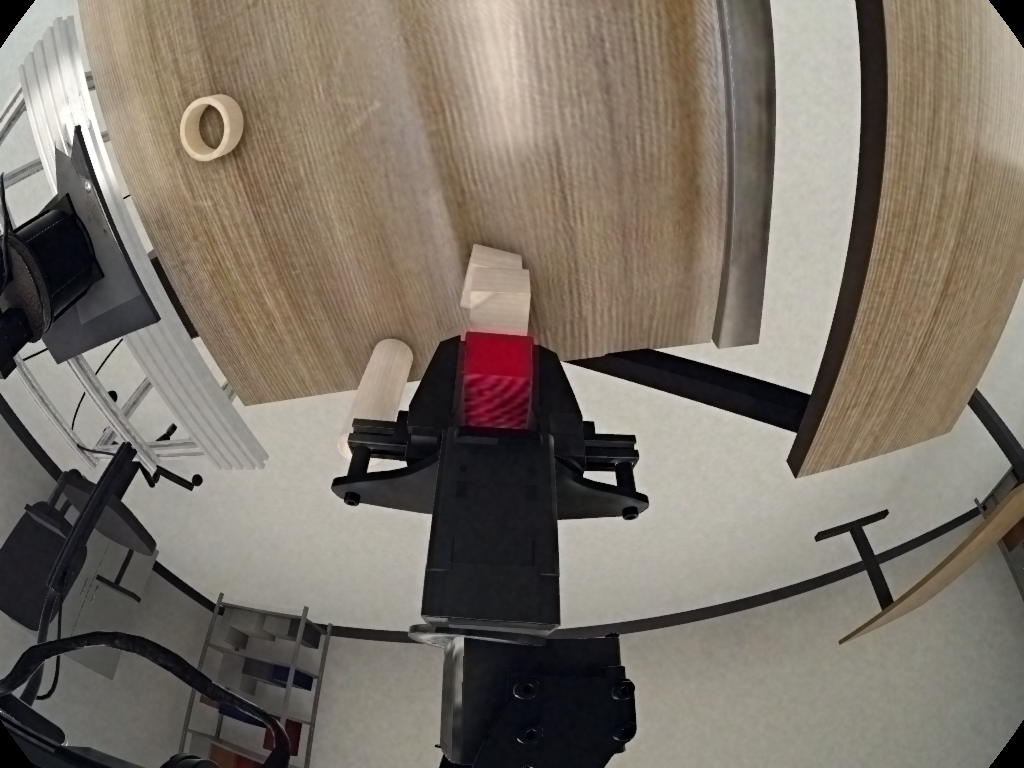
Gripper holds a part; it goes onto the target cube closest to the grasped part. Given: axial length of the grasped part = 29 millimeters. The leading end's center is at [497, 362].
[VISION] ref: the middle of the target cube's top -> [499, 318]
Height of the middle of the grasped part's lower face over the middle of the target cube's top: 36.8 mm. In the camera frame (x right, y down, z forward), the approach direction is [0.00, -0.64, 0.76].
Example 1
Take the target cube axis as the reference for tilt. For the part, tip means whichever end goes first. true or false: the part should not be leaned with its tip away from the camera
true
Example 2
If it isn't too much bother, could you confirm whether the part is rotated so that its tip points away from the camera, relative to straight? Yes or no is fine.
Yes
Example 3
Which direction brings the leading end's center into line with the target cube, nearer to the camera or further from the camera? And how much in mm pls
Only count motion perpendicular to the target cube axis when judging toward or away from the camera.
Further, 0.1 mm
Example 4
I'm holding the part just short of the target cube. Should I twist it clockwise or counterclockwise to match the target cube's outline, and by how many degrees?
Counterclockwise, 2 degrees.
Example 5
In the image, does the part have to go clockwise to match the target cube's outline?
No.
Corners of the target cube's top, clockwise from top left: [469, 291], [531, 294], [526, 343], [469, 341]
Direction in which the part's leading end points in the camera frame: [-0.01, -0.60, 0.80]
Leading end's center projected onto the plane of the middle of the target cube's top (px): [499, 318]
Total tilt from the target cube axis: 4°
